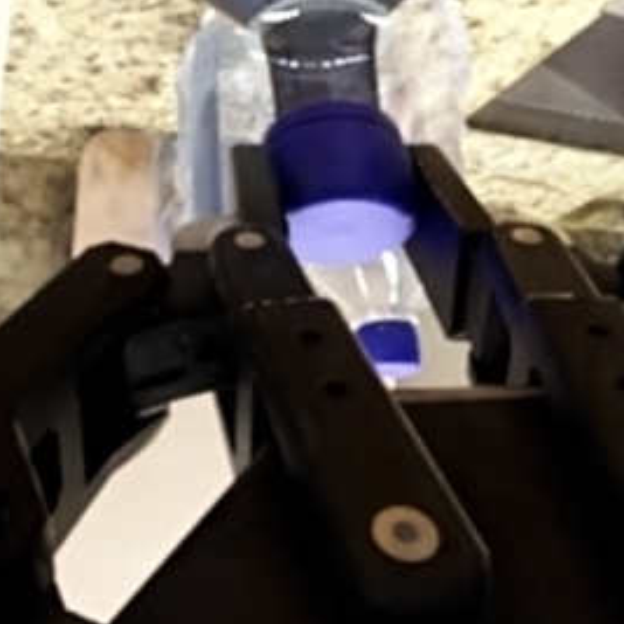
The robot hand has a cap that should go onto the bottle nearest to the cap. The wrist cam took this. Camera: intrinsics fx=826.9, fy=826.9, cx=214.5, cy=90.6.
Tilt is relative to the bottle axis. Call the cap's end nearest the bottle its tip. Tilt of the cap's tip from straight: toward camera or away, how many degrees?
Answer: Away, 8°
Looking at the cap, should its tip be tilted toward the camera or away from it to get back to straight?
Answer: toward
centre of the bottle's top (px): (327, 111)
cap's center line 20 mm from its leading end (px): (340, 226)
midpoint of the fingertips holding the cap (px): (330, 185)
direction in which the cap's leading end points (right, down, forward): [-0.01, -0.78, 0.62]
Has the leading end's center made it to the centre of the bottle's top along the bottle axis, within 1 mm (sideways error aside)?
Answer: no
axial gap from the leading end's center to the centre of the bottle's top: 7 mm
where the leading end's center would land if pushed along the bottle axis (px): (326, 111)
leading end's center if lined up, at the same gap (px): (330, 141)
